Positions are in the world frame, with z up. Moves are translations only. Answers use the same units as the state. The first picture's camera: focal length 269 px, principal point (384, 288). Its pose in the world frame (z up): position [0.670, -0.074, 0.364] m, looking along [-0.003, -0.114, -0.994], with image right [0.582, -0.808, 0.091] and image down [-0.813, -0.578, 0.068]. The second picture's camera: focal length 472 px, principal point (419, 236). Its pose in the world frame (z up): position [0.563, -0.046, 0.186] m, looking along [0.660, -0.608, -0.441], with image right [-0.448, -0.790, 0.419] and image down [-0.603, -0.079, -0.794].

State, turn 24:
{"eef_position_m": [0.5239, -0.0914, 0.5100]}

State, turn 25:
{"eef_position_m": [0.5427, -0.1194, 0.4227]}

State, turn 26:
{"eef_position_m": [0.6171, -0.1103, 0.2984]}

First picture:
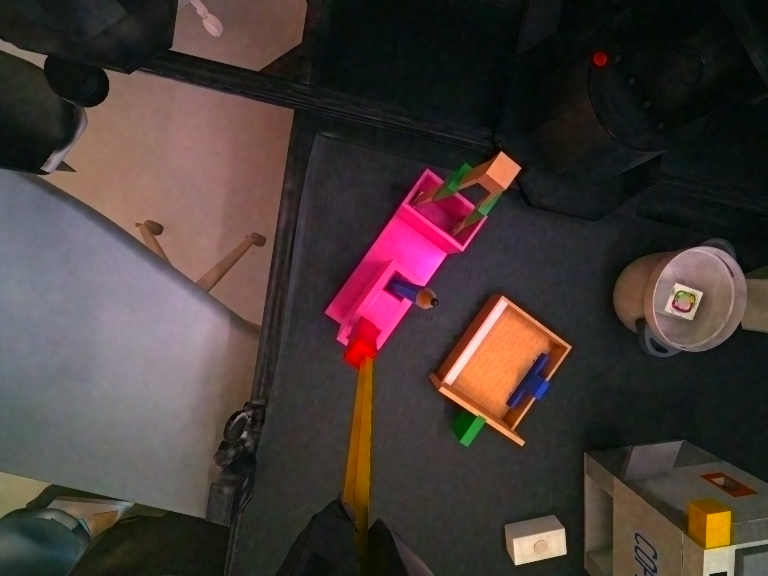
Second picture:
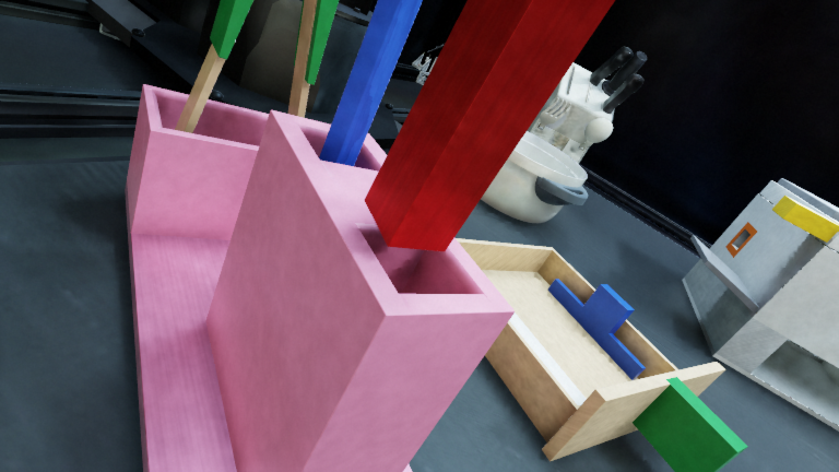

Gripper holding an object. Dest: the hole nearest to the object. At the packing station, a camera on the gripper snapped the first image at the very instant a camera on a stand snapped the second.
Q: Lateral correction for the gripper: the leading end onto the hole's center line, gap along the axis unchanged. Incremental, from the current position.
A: [-0.0051, -0.0037, 0.0000]
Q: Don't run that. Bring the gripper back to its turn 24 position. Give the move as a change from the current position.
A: [-0.0932, 0.0189, 0.2116]
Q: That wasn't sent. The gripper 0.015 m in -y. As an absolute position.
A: [0.6171, -0.1253, 0.2984]
